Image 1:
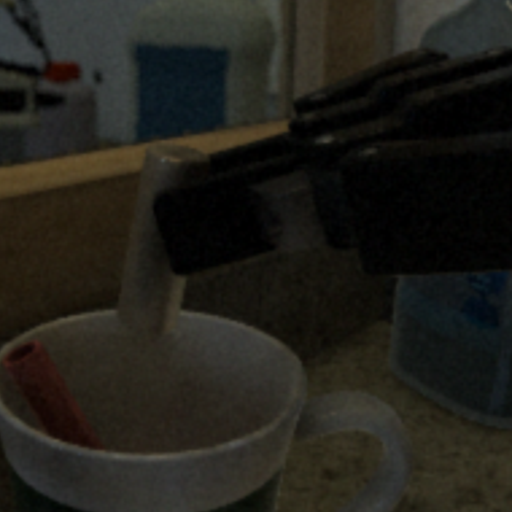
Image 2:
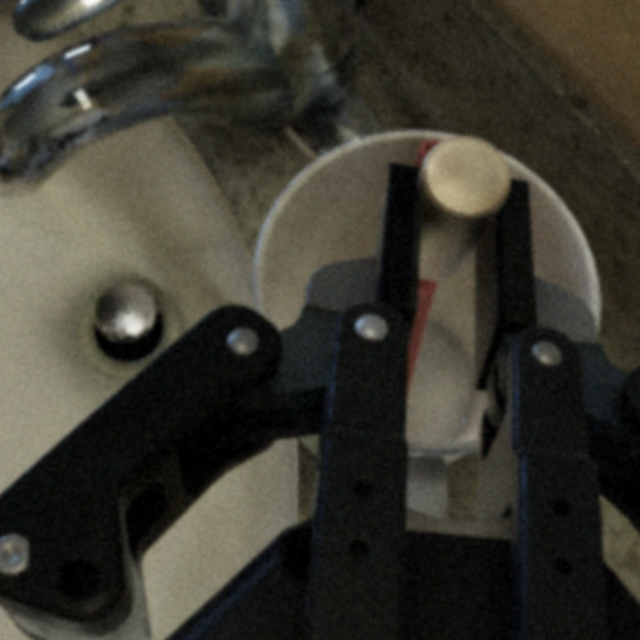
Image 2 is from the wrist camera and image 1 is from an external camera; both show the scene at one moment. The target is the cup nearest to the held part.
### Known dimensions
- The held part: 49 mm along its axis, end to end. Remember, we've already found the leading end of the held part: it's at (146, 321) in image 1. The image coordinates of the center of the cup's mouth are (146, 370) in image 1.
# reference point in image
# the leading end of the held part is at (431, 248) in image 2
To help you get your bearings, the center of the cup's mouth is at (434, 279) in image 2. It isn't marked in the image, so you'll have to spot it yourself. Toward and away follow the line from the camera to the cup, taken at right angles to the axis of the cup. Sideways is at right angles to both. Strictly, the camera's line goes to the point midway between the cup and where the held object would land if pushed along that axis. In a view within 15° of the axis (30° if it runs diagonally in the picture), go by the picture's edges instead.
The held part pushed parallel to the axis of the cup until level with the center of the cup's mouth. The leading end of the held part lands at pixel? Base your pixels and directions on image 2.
(419, 277)
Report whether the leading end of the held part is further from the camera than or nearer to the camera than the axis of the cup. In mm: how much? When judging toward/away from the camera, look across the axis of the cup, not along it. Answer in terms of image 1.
nearer, 4.0 mm
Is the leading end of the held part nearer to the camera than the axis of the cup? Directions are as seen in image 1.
yes
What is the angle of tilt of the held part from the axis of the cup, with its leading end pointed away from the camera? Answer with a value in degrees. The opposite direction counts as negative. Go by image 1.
3
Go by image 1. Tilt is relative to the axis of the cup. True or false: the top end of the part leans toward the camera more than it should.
True
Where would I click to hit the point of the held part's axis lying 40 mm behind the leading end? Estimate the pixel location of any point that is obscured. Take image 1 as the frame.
(172, 183)
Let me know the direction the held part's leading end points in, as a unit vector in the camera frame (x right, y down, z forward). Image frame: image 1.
[-0.19, 0.95, 0.25]
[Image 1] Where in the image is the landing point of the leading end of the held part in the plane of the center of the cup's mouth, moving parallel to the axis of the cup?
(146, 376)
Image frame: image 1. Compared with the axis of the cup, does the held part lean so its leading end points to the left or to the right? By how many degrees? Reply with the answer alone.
left, 9 degrees
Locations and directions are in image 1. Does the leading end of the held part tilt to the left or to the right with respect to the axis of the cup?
left
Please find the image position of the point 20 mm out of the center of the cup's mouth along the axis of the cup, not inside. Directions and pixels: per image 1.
(147, 307)
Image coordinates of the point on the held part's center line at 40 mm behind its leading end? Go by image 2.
(458, 190)
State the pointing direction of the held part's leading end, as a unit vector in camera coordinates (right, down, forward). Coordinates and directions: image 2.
[-0.15, 0.33, 0.93]
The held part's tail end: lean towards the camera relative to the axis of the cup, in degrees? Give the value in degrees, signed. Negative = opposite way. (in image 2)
10
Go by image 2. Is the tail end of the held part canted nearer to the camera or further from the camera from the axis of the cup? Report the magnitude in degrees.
nearer, 10 degrees
